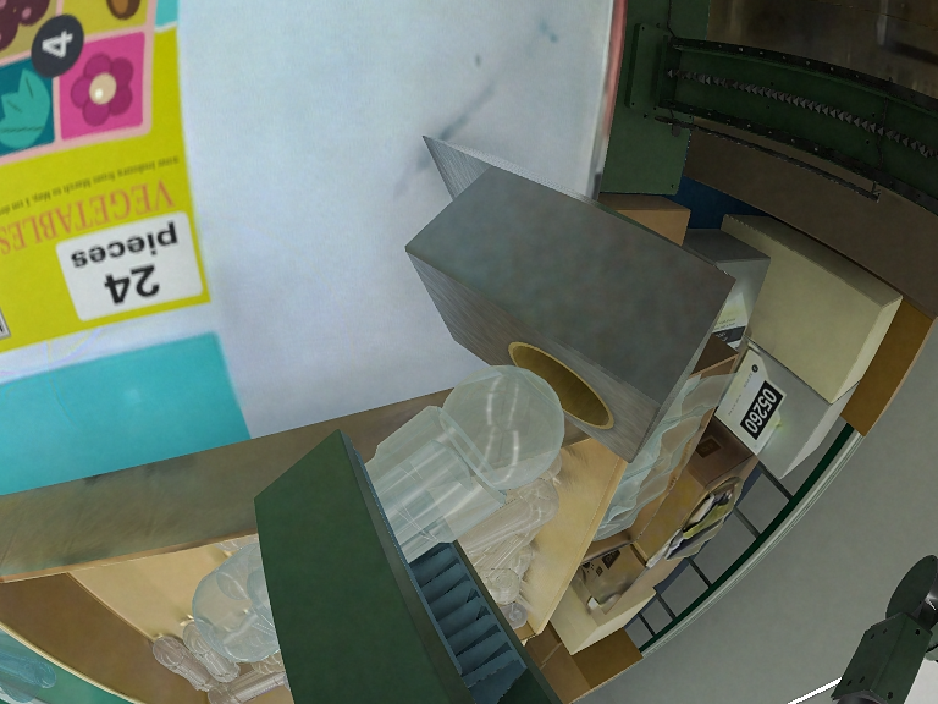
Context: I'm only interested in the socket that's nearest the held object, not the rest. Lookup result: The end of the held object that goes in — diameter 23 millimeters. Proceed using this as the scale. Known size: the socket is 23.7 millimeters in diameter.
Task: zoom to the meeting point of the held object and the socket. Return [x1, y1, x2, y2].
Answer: [300, 250, 680, 630]
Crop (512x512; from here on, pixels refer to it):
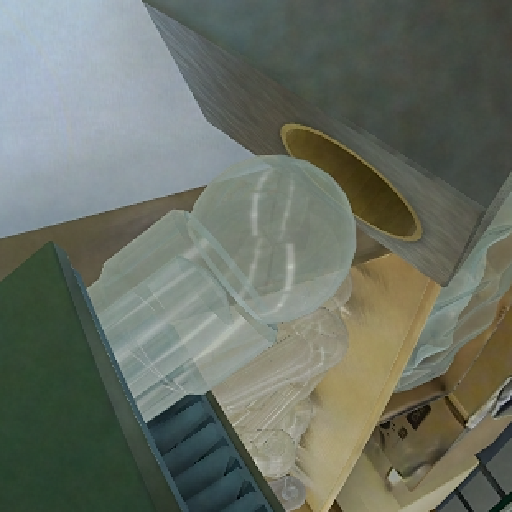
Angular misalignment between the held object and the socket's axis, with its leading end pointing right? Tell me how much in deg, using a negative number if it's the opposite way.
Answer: 12
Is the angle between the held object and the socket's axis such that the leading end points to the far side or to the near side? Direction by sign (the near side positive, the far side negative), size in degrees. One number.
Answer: 9
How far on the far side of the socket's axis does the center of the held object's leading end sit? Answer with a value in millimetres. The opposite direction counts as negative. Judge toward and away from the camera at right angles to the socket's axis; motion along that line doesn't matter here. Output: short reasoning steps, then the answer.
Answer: Leading end at x=337, y=186, socket at x=349, y=184
Gap along the axis ≈ 2.2 mm
Pushed straight in, it lands at x=346, y=174
Its miss has a component of 6.8 px to the near side
Scale that way ≈ 1.99 px/mm
Offset = 6.8 / 1.99 = 3.4 mm
=> -3.4
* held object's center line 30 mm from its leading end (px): x=168, y=317
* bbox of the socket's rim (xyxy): [285, 129, 416, 236]
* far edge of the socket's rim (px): x=336, y=200
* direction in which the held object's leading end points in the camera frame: [0.79, -0.62, 0.02]
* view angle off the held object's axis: 84°
